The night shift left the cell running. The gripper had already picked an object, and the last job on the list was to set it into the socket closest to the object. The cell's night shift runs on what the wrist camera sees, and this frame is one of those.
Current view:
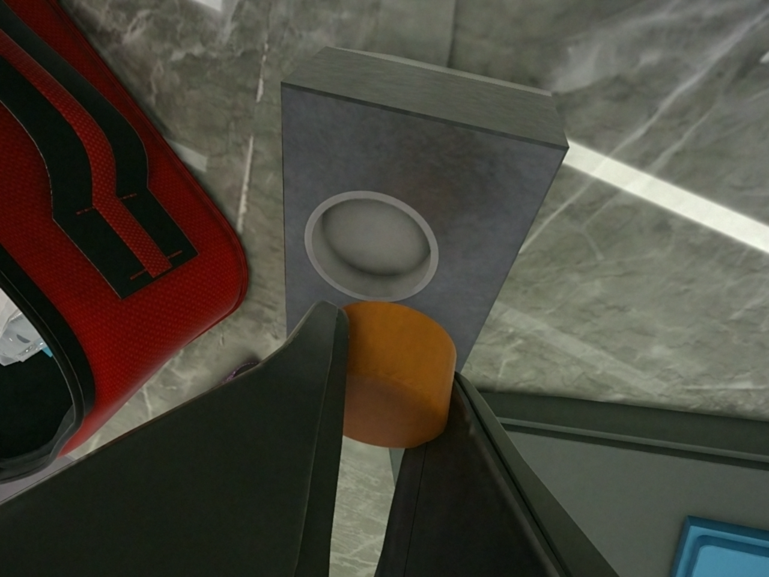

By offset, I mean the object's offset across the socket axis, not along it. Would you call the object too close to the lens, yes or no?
No
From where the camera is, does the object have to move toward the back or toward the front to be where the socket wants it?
front
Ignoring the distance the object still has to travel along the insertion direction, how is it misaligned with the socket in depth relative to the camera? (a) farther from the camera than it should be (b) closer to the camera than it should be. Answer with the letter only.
a
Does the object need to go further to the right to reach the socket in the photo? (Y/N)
N
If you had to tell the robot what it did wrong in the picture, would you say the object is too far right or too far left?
I'd say it's too far right.
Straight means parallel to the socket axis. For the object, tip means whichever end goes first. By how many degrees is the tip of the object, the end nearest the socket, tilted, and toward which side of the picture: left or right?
2° to the right
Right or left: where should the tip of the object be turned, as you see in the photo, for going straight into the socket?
left
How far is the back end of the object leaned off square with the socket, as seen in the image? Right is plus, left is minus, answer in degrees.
-2°
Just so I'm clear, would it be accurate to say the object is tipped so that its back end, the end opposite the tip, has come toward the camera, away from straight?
No
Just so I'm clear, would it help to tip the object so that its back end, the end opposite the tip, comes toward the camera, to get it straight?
Yes
